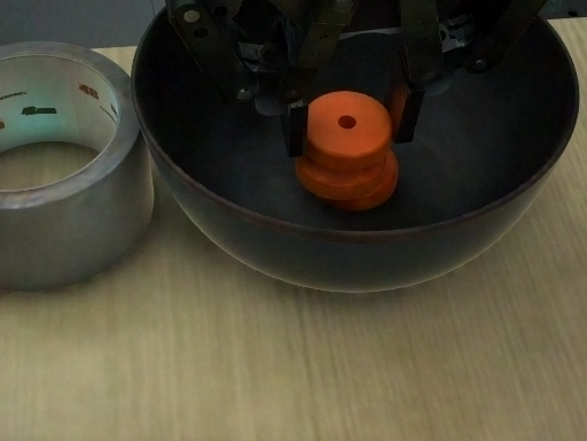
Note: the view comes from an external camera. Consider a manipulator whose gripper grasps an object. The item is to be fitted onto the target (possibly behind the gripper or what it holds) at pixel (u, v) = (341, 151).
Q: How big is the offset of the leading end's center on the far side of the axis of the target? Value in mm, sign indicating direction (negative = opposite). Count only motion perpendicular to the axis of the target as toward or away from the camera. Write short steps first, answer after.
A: Leading end at (345, 139), target at (341, 151)
Gap along the axis ≈ 3.6 mm
Pushed straight on, it lands at (345, 145)
Its miss has a component of 5.4 px away from the camera
Scale that way ≈ 1.69 px/mm
Offset = 5.4 / 1.69 = 3.2 mm
Final answer: +3.2

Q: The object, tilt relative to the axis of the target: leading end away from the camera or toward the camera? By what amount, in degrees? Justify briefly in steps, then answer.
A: If it were straight, the object would be seen about 47° from end-on
It's seen about 43° from end-on
Its upper end leans 47 - 43 = 4° toward the camera, so its leading end points away from the camera
Final answer: Away, 4°
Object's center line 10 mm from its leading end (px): (347, 122)
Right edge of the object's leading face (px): (390, 142)
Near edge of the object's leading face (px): (343, 173)
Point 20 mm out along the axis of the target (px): (343, 114)
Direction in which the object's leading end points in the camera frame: [-0.03, 0.63, 0.78]
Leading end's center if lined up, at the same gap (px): (341, 144)
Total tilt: 4°
